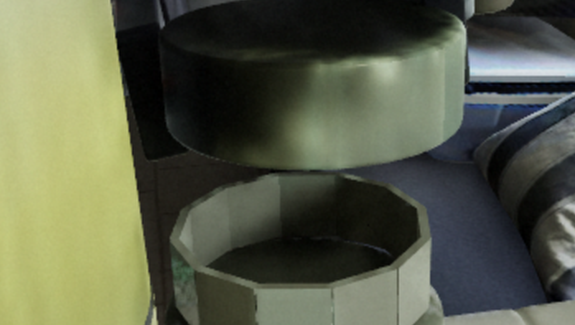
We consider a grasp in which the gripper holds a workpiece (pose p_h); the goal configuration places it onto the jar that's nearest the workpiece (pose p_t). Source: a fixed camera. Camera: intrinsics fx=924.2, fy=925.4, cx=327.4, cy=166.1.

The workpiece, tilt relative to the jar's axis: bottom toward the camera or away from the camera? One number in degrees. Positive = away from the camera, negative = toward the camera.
-1.2
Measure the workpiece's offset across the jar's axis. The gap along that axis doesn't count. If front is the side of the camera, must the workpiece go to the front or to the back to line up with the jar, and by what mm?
To the front, 8.8 mm.
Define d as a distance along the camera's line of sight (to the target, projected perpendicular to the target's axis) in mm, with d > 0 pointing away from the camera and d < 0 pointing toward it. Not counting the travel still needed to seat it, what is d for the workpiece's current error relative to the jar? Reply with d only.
8.8
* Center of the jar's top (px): (300, 223)
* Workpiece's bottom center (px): (314, 117)
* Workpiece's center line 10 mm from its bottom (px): (312, 52)
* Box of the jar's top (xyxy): [171, 171, 431, 289]
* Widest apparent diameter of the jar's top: 260 px
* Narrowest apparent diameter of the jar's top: 118 px
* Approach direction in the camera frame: [0.02, 0.92, 0.40]
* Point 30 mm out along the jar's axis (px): (292, 24)
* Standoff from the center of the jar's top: 13.3 mm
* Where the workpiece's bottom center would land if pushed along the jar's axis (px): (316, 197)
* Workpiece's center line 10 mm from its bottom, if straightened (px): (312, 53)
